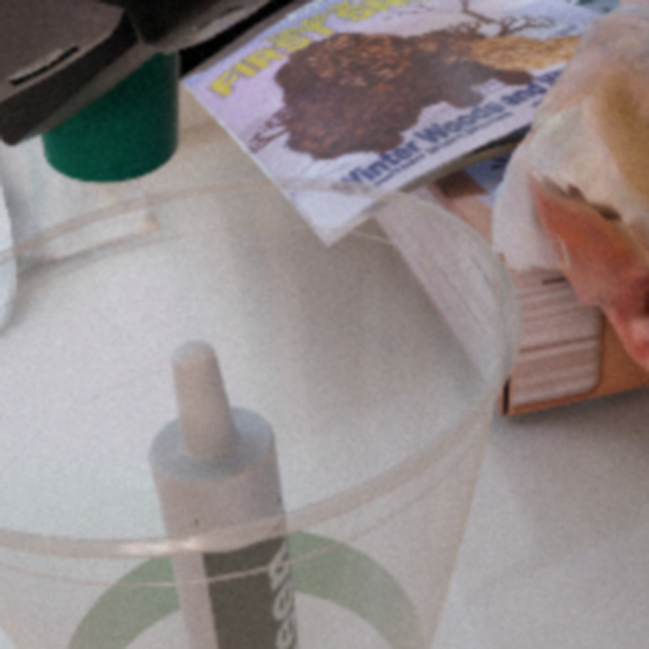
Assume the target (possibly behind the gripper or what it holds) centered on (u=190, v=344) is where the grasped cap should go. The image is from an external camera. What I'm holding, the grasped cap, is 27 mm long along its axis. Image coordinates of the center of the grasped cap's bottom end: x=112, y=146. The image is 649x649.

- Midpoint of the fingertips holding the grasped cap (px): x=68, y=32
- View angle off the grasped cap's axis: 61°
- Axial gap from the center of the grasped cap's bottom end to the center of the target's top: 26.4 mm
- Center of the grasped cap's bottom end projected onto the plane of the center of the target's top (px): x=163, y=333
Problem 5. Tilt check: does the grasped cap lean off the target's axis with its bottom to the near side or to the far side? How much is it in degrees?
12° to the far side
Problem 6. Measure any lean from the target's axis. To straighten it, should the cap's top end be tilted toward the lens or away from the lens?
Away from the lens, 12 degrees.
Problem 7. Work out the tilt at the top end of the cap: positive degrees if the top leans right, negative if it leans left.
+11°
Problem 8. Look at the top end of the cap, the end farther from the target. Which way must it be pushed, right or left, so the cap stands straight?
Left
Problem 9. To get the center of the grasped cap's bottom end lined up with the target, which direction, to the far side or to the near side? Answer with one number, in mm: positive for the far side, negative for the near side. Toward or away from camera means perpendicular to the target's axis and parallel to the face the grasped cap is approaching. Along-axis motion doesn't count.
-4.4
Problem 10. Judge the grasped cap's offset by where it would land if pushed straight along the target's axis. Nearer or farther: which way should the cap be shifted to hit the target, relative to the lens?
Nearer
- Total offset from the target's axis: 5.4 mm
